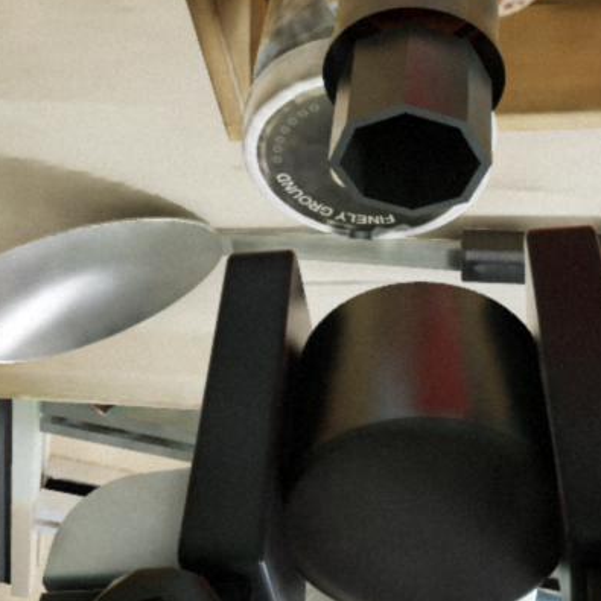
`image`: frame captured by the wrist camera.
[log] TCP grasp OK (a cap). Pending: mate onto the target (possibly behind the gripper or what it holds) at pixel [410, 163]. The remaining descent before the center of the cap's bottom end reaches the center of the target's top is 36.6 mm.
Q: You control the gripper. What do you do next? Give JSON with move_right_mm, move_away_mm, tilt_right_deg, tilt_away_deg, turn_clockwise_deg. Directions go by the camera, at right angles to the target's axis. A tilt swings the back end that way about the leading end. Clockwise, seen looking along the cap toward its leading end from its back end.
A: {"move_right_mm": -2.6, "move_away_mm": 5.9, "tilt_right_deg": -2, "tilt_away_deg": 17, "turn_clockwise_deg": 0}
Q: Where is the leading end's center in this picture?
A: (421, 380)
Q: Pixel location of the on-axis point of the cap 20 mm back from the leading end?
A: (422, 531)
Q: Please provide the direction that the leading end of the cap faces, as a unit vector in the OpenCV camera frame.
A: [0.04, -0.53, 0.85]
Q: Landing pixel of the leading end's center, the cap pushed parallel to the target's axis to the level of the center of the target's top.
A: (431, 133)
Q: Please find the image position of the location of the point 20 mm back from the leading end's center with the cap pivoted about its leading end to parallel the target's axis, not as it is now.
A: (413, 565)
